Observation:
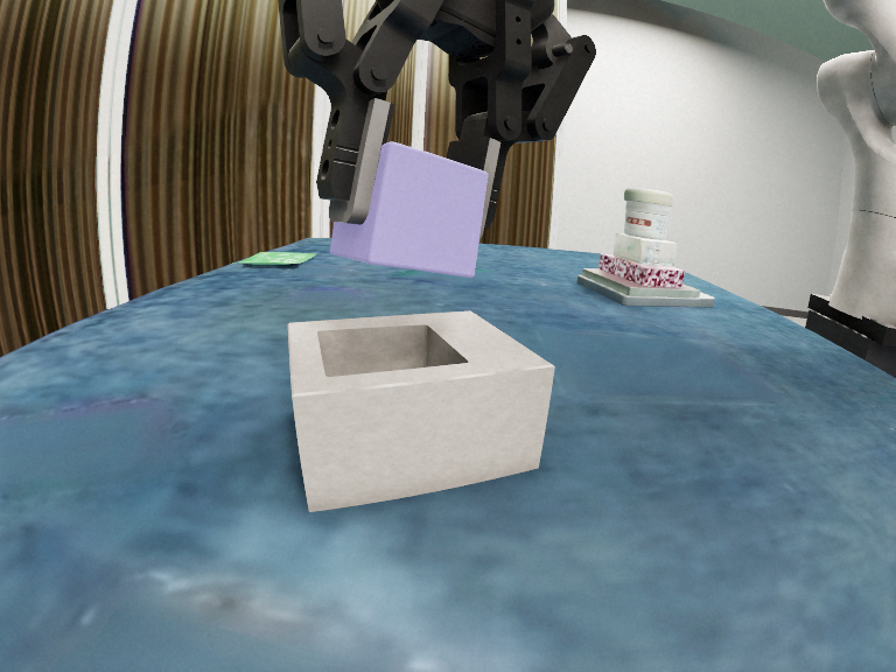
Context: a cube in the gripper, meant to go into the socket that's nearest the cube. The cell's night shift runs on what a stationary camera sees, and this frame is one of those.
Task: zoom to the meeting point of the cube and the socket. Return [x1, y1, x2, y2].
[230, 100, 560, 430]
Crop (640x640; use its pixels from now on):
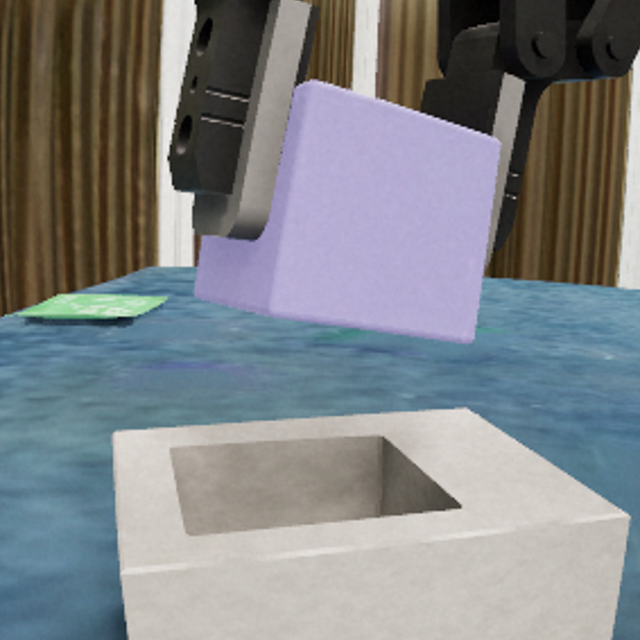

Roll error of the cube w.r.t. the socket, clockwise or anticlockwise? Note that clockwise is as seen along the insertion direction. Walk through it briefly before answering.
Across its leading end, its midline runs from x=224, y=306 to x=414, y=331
Matched to the socket, that would run from x=217, y=304 to x=426, y=334
So it's rolled about 14° anticlockwise
Answer: Anticlockwise

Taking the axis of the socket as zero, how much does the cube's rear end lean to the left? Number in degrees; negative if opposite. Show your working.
Leading end at x=325, y=319
30 mm back along its center line: x=355, y=149
If it were straight, that would be at x=330, y=145
The difference has a component of 25.6 px to the right
At about 5.89 px/mm, that's 25.6 / 5.89 = 4.3 mm
Its rear end leans asin(4.3 / 30) = 8° that way, so its leading end points to the left
Answer: -8

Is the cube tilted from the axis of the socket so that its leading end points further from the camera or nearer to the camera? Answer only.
Nearer

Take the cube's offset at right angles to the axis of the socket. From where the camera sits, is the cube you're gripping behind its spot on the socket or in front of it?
Behind

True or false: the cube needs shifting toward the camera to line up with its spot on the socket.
True

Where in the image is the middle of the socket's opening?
x=299, y=475

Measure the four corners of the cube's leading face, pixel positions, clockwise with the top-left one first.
x=188, y=297, x=364, y=320, x=475, y=345, x=271, y=317

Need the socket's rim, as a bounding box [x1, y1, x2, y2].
[165, 432, 465, 536]

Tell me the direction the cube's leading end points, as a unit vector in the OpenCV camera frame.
[-0.17, 0.97, 0.18]

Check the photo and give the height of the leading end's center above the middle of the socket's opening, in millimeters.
25.7 mm

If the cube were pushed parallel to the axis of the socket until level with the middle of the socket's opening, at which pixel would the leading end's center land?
x=323, y=460
